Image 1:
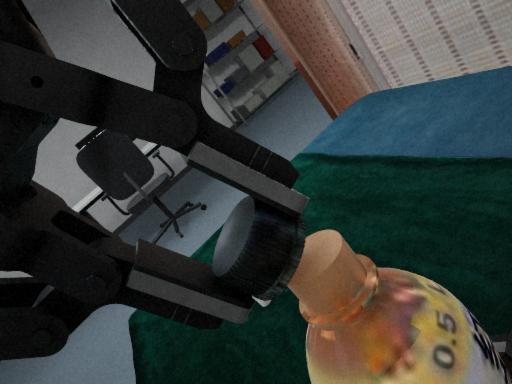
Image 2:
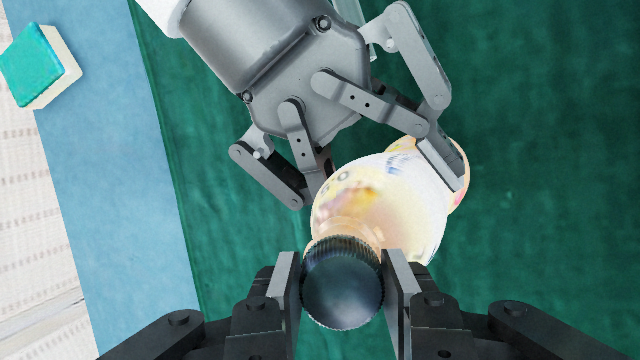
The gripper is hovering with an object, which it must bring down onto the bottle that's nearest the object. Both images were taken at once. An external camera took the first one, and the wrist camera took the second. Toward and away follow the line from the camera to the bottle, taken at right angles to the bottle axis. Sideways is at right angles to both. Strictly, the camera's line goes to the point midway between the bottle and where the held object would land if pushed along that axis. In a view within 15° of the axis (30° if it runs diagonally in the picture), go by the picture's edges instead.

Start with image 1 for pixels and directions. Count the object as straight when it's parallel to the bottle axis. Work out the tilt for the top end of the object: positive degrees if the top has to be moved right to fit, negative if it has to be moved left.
+23°
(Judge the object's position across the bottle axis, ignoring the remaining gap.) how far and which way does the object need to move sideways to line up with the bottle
7.7 mm right
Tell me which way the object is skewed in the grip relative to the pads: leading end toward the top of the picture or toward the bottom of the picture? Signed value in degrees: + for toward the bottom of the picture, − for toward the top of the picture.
0
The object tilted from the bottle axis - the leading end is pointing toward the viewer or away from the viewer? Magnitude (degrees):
Away, 1°
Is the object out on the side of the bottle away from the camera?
No
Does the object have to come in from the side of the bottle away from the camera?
No
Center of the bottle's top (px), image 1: (309, 255)
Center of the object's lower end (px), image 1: (278, 255)
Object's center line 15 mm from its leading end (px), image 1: (238, 237)
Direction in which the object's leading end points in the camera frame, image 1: [0.85, 0.41, 0.32]
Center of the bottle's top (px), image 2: (330, 265)
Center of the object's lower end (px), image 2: (340, 272)
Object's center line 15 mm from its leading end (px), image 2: (341, 290)
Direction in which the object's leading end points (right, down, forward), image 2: [0.02, -0.20, 0.98]
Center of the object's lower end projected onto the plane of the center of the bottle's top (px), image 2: (349, 263)
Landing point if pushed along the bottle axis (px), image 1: (294, 273)
